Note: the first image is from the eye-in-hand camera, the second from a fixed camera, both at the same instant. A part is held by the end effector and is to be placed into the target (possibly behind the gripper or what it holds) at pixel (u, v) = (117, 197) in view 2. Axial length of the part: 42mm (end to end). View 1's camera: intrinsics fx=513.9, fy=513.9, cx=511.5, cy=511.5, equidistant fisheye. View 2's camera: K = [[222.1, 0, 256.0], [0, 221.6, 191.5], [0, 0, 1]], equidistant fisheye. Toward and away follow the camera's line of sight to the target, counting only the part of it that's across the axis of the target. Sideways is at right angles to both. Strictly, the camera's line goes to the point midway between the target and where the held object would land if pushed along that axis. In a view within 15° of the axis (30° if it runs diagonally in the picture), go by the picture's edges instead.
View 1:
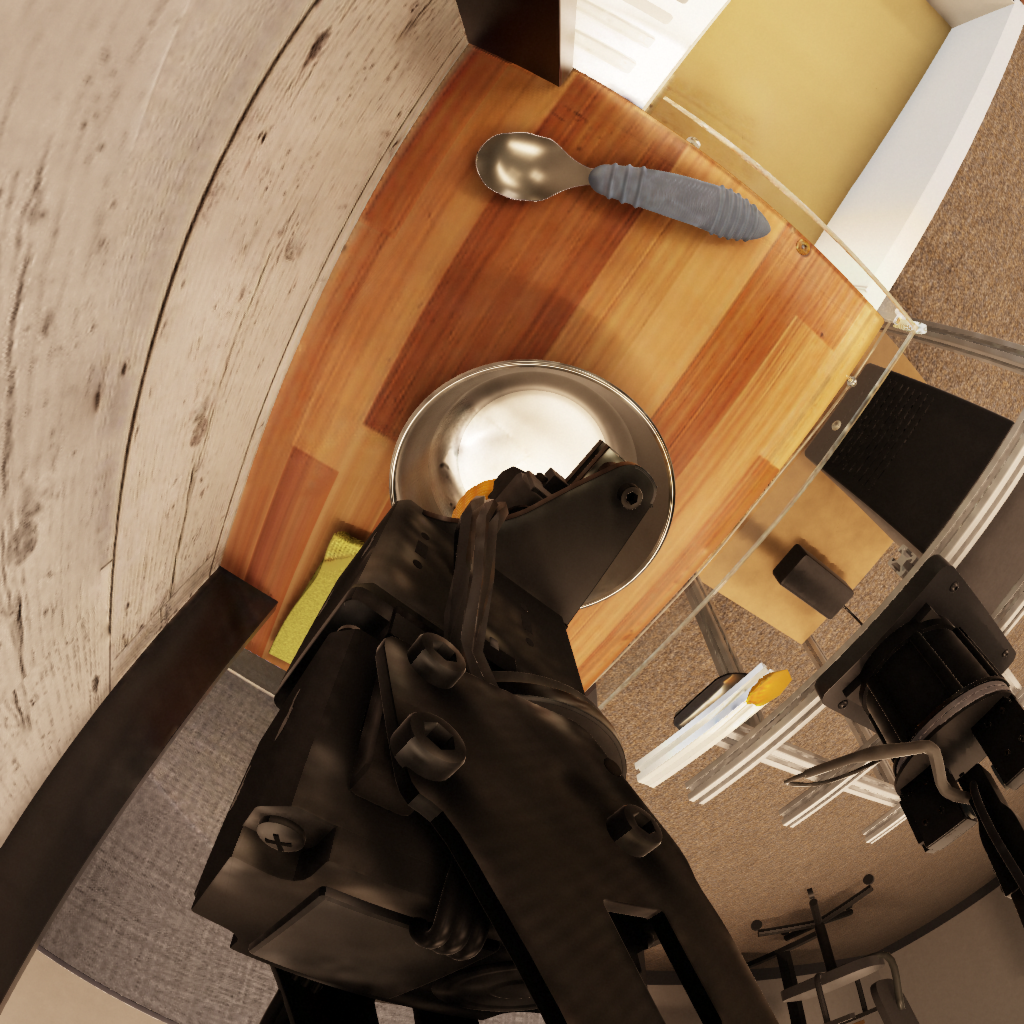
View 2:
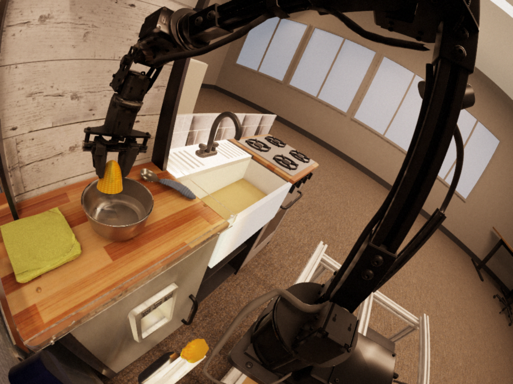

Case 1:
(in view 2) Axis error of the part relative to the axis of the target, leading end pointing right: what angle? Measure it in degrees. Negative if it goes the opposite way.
-6
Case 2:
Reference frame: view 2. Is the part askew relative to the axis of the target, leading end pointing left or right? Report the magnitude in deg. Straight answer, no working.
6° left
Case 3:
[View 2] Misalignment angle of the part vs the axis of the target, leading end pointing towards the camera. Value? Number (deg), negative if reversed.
11
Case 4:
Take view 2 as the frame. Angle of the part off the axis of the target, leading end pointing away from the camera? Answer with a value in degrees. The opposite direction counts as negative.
-11
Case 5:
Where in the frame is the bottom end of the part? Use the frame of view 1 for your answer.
(503, 531)
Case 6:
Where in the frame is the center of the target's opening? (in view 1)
(532, 501)
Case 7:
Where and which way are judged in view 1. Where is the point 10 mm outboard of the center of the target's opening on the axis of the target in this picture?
(532, 512)
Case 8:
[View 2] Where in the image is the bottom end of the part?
(109, 187)
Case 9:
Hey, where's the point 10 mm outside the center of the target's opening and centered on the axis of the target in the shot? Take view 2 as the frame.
(117, 192)
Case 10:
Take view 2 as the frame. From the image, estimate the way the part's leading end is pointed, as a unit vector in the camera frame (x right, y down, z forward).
[-0.35, 0.89, 0.31]
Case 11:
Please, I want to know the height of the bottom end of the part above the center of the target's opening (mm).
17.8
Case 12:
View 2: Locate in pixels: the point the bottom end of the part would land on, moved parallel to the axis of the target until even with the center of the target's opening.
(109, 196)
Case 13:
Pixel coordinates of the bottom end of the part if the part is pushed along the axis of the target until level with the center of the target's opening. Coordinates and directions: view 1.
(505, 510)
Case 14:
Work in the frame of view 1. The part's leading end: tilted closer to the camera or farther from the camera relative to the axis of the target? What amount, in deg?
12° farther
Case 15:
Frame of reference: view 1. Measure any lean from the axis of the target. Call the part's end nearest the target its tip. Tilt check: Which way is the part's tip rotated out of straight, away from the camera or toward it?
The tip is rotated 12° away from the camera.
